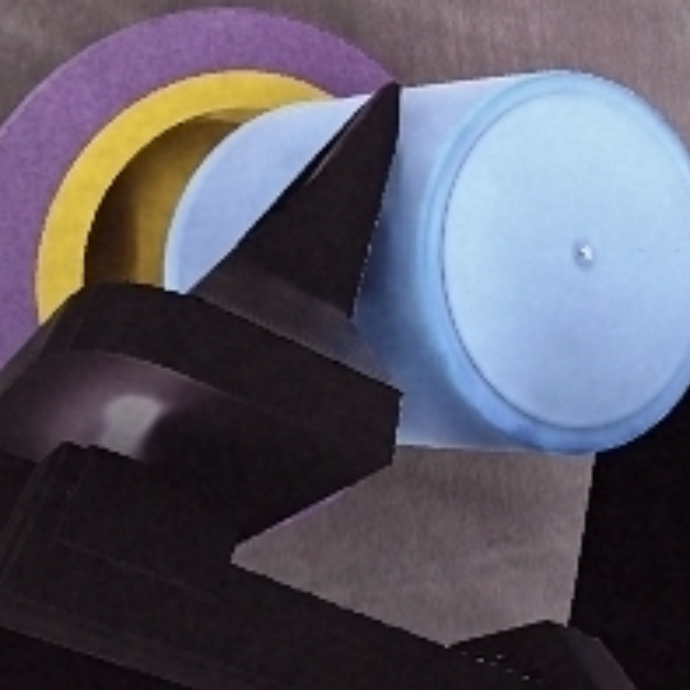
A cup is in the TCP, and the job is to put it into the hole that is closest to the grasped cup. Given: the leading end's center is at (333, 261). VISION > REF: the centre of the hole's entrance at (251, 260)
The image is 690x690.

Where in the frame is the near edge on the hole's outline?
(85, 246)
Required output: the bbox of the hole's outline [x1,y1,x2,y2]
[83, 107, 388, 424]
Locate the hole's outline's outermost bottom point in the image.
(227, 424)
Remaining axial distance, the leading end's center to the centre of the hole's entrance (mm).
Can't tell exactly from this far: probably 8 to 33 mm. A closer look would settle it.
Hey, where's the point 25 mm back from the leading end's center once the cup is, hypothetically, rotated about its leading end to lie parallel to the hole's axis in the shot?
(376, 264)
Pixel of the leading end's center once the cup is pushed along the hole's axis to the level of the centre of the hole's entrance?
(297, 258)
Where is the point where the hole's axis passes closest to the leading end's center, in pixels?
(283, 263)
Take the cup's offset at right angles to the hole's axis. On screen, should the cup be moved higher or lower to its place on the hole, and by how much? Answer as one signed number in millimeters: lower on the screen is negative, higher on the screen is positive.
-1.5 mm
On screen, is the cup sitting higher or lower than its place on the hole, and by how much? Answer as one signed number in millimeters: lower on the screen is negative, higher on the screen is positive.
+1.5 mm
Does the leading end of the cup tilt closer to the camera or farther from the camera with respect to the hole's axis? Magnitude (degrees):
3° farther
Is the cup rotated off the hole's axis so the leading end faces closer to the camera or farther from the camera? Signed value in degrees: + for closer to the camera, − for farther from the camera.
-3
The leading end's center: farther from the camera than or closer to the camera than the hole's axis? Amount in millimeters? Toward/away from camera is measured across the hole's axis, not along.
13.2 mm farther
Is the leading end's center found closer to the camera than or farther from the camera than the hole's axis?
farther
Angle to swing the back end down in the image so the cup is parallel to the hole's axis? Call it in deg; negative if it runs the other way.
+2
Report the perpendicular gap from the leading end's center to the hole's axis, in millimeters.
13.3
